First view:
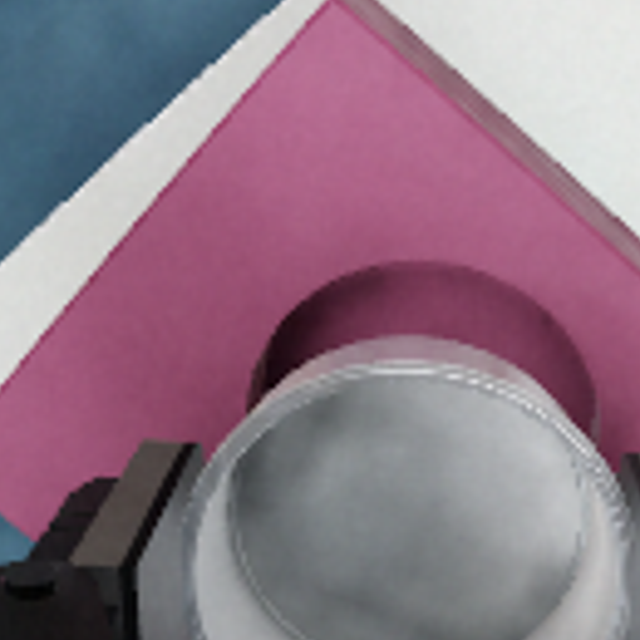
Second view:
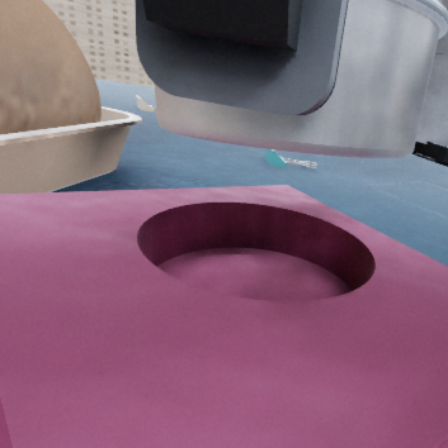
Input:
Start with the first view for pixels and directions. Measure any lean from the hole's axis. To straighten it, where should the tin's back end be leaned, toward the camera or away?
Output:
It should be leaned away from the camera.
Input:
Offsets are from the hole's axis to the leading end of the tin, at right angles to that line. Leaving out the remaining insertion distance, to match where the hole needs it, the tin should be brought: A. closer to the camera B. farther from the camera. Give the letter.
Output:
A
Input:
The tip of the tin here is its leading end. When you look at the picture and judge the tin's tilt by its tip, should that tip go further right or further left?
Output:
The tip should go further right.
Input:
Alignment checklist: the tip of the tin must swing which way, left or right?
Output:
right
